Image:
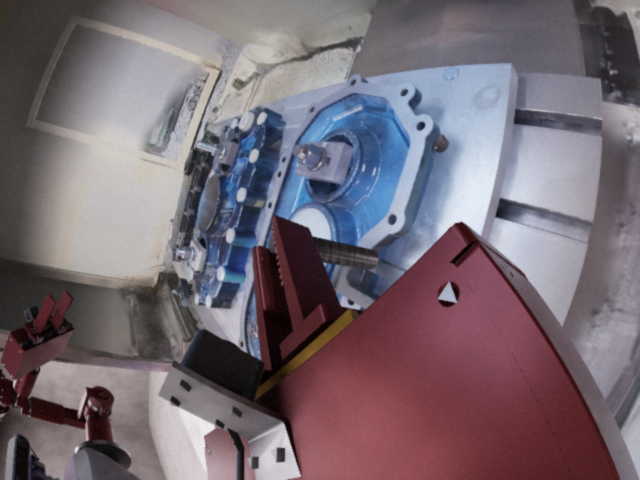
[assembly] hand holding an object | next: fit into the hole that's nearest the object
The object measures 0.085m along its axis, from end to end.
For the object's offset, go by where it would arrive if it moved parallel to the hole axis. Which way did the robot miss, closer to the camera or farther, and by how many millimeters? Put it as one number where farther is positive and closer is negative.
-9 mm
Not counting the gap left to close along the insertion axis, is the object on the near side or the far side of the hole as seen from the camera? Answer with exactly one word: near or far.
near
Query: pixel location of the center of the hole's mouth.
[368, 283]
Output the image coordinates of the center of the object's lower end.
[370, 259]
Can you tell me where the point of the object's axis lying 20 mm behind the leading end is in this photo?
[353, 256]
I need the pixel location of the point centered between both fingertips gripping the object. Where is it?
[280, 240]
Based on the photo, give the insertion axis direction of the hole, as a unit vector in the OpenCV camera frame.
[0.74, 0.17, 0.65]
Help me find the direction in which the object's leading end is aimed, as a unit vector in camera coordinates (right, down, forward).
[0.74, 0.16, 0.66]
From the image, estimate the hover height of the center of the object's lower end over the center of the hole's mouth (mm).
13
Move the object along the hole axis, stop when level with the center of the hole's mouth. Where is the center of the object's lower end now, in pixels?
[380, 261]
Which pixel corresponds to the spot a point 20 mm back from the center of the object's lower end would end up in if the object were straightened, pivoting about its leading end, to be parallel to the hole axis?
[352, 255]
